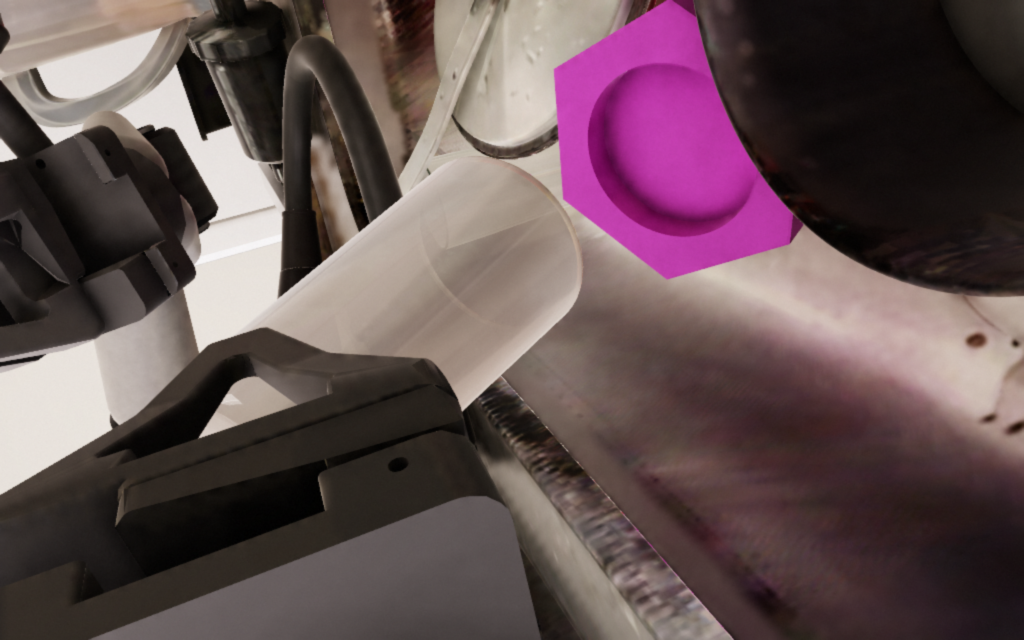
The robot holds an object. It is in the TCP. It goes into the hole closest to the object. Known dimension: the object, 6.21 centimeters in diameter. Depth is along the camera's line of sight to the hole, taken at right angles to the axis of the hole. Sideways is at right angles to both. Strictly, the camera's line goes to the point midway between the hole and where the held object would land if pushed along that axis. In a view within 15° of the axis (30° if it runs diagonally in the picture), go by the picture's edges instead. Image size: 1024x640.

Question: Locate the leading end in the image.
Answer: (496, 247)

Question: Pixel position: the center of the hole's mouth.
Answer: (667, 154)

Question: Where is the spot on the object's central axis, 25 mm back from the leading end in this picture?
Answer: (455, 283)

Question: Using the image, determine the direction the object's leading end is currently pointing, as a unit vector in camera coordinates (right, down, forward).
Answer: [0.48, -0.51, 0.71]

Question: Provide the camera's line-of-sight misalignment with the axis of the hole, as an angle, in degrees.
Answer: 33

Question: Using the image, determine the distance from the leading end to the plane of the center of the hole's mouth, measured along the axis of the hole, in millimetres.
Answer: 78

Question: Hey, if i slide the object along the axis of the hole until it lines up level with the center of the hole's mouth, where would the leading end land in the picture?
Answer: (610, 155)

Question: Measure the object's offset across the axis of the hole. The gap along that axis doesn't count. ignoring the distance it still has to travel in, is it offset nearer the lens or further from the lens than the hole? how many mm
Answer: further from the lens, 20 mm

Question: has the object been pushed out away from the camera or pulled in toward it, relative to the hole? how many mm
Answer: pushed out away from the camera, 20 mm

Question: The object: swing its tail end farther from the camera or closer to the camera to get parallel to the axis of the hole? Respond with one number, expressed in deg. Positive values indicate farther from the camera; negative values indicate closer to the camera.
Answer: 5
